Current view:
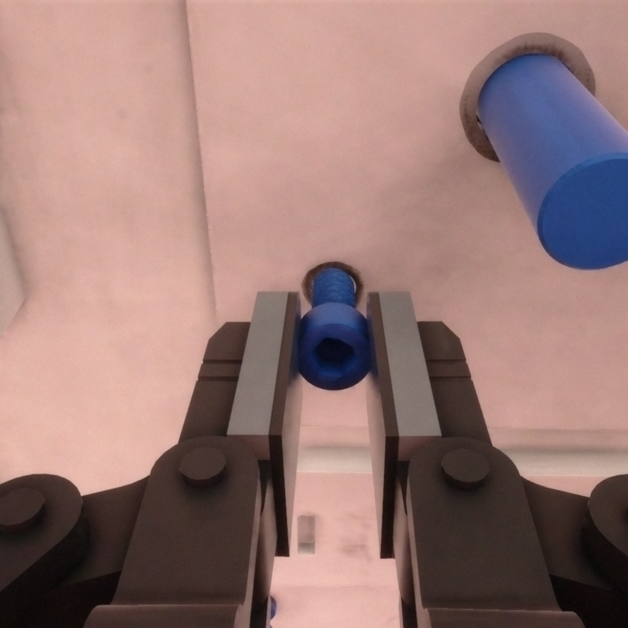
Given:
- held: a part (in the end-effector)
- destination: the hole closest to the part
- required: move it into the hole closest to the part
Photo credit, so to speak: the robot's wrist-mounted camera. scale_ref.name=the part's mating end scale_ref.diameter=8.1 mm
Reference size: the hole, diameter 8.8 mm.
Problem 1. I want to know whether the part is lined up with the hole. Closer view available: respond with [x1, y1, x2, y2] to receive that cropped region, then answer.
[210, 170, 440, 400]
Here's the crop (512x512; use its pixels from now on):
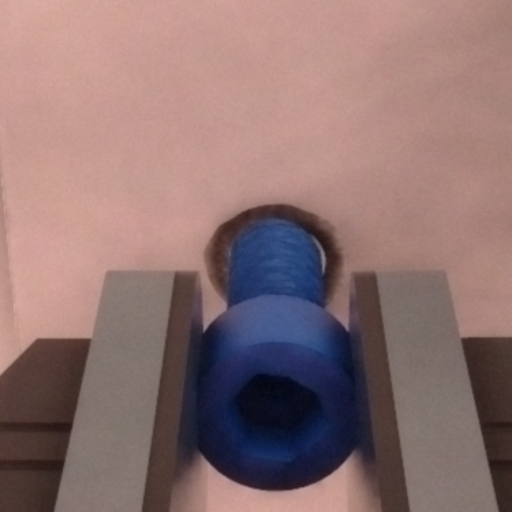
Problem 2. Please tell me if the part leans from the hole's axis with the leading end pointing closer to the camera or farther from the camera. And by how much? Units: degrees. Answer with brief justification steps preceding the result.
Leading end at [275, 261]
20 mm back along its center line: [275, 367]
If it were straight, that would be at [277, 403]
The difference has a component of 34.2 px closer to the camera
At about 10.16 px/mm, that's 34.2 / 10.16 = 3.4 mm
Its tail end leans asin(3.4 / 20) = 10° that way, so its leading end points farther from the camera
Final answer: 10° farther
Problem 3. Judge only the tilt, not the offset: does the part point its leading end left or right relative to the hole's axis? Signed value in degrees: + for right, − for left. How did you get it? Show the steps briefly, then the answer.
Leading end at [275, 261]
20 mm back along its center line: [275, 367]
If it were straight, that would be at [277, 403]
The difference has a component of 0.8 px left
At about 12.94 px/mm, that's 0.8 / 12.94 = 0.1 mm
Its tail end leans asin(0.1 / 20) = 0° that way
Final answer: 0
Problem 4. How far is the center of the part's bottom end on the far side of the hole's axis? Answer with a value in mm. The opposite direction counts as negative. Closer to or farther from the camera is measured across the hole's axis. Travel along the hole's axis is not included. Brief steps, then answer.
Leading end at [275, 261], hole at [276, 264]
Gap along the axis ≈ 2.6 mm
Pushed straight in, it lands at [275, 245]
Its miss has a component of 18.3 px closer to the camera
Scale that way ≈ 9.27 px/mm
Offset = 18.3 / 9.27 = 2.0 mm
Final answer: -2.0
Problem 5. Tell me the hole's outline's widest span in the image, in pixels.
97
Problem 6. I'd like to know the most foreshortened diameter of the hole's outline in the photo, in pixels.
81
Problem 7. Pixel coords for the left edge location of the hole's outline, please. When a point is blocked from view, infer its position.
[227, 264]
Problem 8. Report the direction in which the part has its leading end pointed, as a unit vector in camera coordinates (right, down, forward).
[0.02, -0.44, 0.90]
